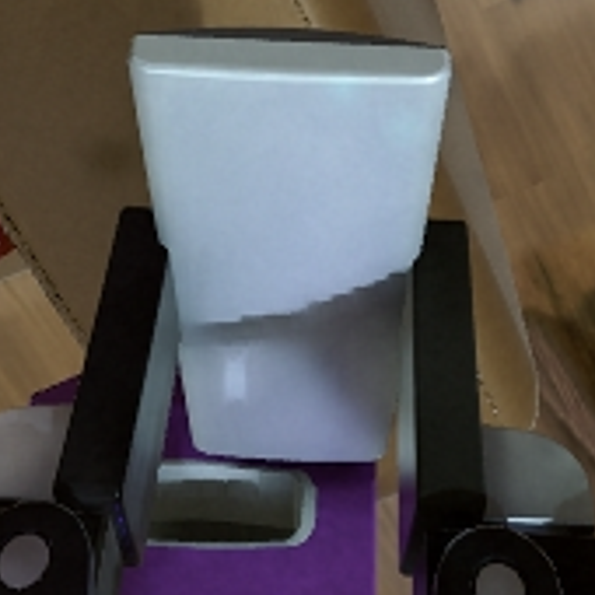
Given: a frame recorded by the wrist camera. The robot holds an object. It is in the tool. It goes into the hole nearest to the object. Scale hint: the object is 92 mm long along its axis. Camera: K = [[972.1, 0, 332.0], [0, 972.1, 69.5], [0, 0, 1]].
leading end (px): [290, 440]
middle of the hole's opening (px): [189, 502]
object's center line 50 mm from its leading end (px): [289, 276]
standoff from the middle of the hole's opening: 5.5 mm
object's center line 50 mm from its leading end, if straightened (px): [285, 276]
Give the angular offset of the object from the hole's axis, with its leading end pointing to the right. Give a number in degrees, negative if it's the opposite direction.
-0.6
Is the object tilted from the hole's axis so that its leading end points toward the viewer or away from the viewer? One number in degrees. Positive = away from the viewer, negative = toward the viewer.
0.3
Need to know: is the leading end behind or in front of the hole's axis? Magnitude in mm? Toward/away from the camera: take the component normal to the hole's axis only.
behind, 5.0 mm
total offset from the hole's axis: 18.4 mm
